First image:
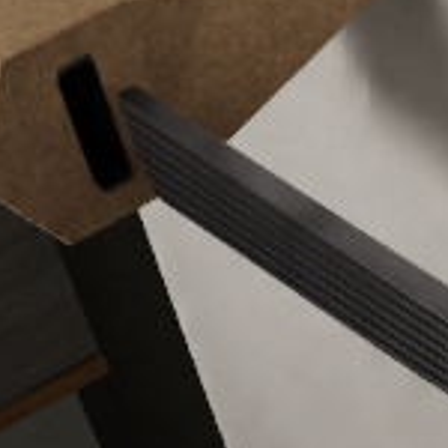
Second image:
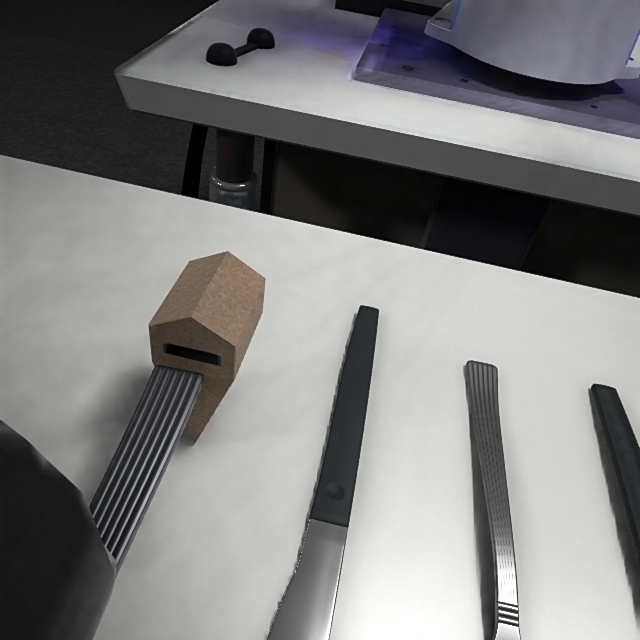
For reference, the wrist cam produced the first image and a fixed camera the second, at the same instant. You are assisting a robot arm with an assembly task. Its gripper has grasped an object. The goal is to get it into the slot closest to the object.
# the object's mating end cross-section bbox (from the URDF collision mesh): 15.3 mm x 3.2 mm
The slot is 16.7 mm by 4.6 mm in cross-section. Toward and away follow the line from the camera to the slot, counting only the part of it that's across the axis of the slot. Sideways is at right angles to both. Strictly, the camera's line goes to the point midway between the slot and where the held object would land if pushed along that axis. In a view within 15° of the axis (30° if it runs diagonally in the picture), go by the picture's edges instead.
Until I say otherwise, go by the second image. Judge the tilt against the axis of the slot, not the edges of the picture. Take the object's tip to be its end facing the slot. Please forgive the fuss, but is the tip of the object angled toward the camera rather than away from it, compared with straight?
Yes
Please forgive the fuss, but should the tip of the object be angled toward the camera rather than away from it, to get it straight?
No
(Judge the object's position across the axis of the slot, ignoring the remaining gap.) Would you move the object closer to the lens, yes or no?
Yes
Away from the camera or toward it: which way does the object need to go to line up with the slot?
toward
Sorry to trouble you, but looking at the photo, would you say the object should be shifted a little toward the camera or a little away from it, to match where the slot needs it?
toward
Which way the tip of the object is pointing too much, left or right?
It points too much to the left.
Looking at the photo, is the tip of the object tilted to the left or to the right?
To the left.
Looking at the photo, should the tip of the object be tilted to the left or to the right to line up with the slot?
To the right.
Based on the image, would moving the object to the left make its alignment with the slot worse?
Yes
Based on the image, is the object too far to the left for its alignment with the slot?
Yes
